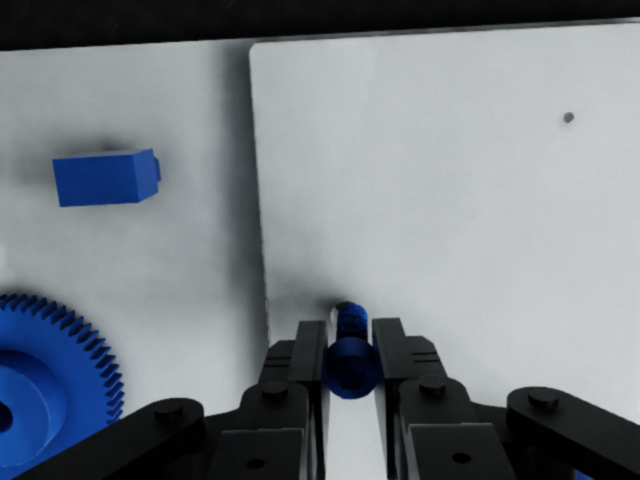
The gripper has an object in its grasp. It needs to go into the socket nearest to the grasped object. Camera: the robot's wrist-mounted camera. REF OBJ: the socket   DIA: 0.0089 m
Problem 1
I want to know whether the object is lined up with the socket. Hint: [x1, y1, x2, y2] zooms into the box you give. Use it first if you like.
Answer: [300, 270, 430, 400]
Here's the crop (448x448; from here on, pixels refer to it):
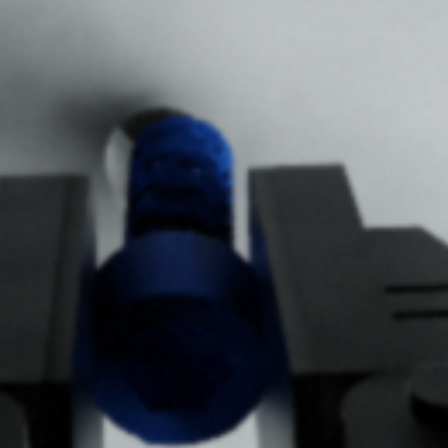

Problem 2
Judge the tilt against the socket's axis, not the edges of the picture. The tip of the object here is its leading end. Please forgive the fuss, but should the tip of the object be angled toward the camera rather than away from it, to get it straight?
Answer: No

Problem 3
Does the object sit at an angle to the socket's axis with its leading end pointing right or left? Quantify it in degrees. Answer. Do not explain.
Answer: Left, 1°

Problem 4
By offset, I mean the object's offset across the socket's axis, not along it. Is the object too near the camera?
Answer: Yes

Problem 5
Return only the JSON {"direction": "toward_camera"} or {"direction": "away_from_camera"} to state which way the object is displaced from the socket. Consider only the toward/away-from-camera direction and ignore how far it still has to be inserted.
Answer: {"direction": "toward_camera"}

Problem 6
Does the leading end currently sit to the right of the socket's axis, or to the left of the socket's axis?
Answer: Right

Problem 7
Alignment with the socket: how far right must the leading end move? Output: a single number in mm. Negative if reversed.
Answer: -2
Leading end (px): [180, 160]
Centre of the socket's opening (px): [161, 161]
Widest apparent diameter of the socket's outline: 110 px
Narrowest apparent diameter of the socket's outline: 103 px
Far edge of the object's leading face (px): [178, 205]
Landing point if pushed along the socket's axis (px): [181, 144]
